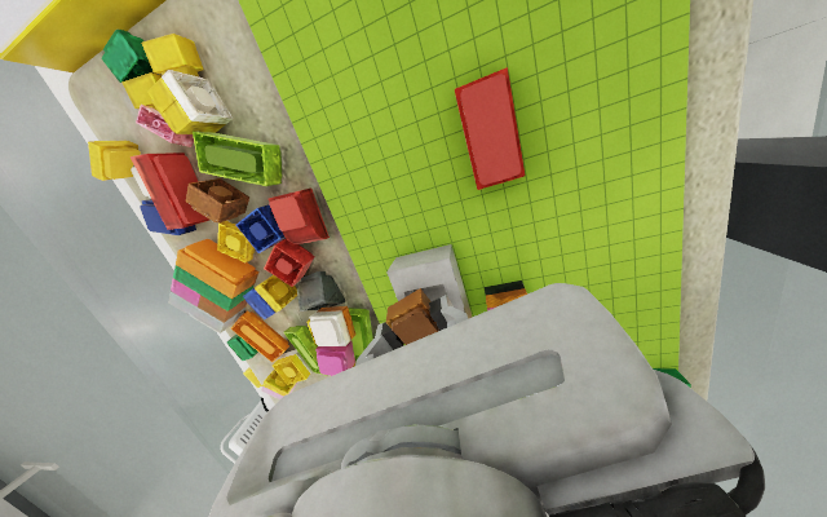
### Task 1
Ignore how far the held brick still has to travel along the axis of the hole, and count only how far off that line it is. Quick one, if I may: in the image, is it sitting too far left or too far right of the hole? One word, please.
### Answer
left
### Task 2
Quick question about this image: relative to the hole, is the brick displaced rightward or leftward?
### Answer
It's displaced leftward.
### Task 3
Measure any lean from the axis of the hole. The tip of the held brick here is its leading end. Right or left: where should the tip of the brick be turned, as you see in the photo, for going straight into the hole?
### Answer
right
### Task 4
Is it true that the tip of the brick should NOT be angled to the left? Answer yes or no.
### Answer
yes
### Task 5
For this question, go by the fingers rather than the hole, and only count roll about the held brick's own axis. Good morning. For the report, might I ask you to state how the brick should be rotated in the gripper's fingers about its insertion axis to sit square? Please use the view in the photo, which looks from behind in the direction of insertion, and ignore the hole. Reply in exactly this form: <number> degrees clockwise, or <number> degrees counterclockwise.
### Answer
6 degrees clockwise
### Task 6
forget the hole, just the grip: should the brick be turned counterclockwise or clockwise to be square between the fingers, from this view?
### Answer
clockwise
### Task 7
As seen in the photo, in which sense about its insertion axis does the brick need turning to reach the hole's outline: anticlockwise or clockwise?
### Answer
clockwise
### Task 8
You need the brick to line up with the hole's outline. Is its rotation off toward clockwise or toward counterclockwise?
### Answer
It's off toward counterclockwise.
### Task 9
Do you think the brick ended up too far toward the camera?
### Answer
No
